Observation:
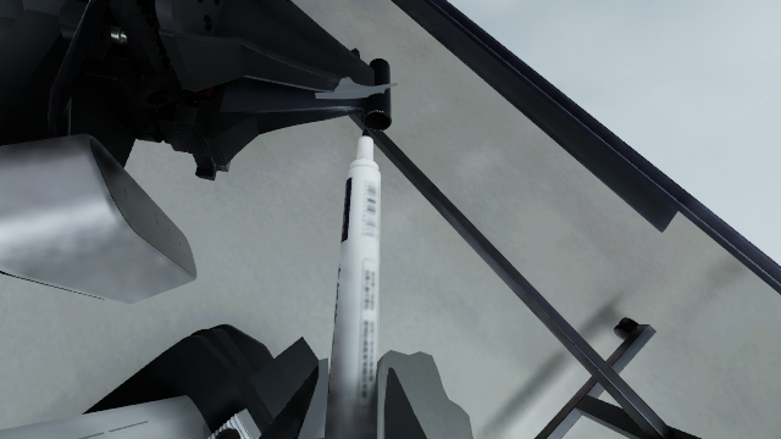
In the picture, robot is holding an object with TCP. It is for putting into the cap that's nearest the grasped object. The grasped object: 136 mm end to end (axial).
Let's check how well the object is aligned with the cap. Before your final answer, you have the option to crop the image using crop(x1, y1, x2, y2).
crop(300, 60, 430, 190)
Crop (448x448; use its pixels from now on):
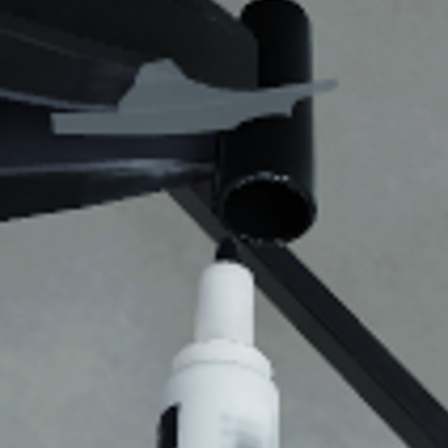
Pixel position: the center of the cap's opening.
(265, 212)
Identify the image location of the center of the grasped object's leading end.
(228, 237)
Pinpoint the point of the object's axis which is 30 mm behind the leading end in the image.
(219, 416)
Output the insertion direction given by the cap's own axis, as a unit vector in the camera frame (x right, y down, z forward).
[0.01, -0.92, 0.40]
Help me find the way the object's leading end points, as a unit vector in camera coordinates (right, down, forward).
[0.00, -0.89, 0.45]
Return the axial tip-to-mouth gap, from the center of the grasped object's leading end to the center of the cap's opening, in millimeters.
3.3 mm
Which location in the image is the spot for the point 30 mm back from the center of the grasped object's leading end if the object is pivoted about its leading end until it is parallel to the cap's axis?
(217, 423)
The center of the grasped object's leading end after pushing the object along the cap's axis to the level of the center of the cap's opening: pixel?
(229, 219)
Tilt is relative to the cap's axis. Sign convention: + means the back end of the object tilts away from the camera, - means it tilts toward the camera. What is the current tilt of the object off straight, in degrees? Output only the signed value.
-3
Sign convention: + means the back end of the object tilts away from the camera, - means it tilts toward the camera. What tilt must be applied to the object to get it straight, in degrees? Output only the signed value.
+3
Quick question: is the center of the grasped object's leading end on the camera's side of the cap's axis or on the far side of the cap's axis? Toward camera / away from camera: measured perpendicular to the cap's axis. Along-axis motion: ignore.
Far side
